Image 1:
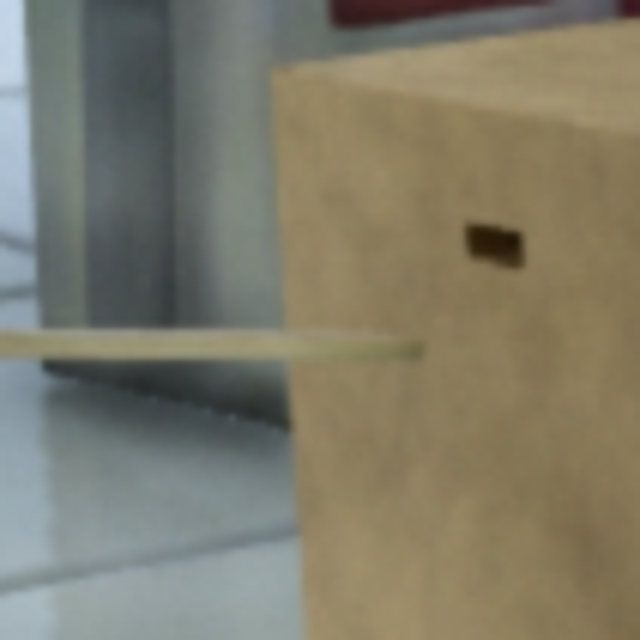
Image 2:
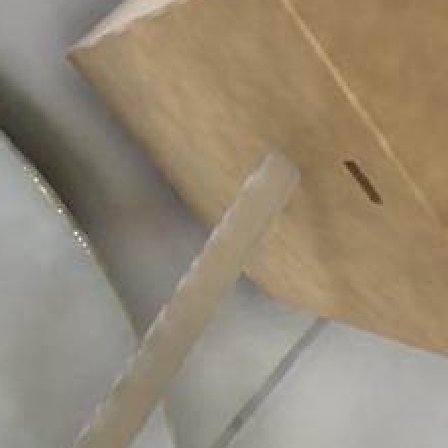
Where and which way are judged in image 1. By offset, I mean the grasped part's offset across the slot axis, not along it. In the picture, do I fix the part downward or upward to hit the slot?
Fix it upward in the picture.
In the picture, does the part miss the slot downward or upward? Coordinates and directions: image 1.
It misses downward in the picture.
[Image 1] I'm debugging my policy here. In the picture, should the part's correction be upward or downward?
Upward
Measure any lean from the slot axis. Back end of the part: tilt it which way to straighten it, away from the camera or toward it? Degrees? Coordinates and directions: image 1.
Away from the camera, 9.1°
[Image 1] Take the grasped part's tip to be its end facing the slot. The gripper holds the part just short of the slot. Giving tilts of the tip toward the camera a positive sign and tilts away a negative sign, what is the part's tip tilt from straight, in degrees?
-9.1°
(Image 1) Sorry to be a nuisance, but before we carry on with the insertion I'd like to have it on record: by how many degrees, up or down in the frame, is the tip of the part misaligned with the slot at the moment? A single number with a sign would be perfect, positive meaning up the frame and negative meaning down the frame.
-7.6°
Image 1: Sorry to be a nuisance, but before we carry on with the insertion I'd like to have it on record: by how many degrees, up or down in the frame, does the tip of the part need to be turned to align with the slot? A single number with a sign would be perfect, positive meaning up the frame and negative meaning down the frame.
+7.6°
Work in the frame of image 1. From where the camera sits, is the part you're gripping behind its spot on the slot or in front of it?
Behind
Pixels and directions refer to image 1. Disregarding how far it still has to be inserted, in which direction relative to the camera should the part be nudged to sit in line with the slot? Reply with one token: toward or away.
toward
